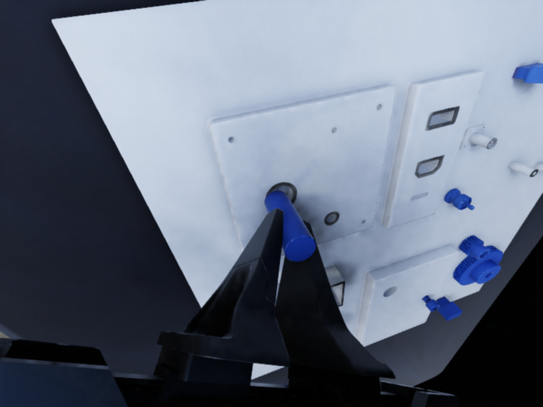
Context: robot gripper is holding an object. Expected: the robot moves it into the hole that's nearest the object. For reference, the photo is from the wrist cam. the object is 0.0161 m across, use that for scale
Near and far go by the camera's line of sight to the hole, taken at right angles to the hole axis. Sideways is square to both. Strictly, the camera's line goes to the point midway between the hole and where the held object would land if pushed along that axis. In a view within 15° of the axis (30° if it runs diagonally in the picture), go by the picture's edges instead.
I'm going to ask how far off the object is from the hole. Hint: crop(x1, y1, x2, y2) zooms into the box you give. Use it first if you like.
crop(220, 160, 340, 280)
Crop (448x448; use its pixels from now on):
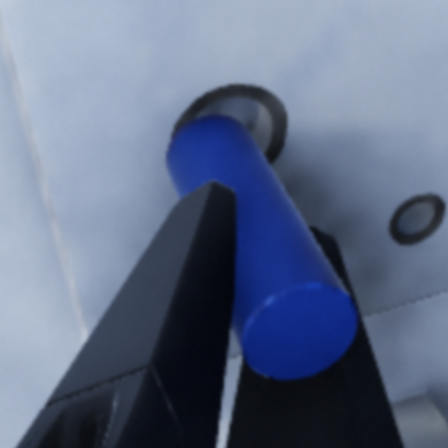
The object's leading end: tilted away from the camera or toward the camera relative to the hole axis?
Away
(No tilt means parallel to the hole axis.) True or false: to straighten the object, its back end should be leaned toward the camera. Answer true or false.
false
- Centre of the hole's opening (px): (229, 139)
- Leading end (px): (209, 154)
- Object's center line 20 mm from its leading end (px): (240, 214)
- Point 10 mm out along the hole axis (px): (247, 170)
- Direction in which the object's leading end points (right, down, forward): [-0.22, -0.49, 0.85]
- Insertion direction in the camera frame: [-0.28, -0.54, 0.79]
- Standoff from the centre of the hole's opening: 1.4 mm
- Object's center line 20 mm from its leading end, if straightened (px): (247, 221)
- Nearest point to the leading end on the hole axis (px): (231, 143)
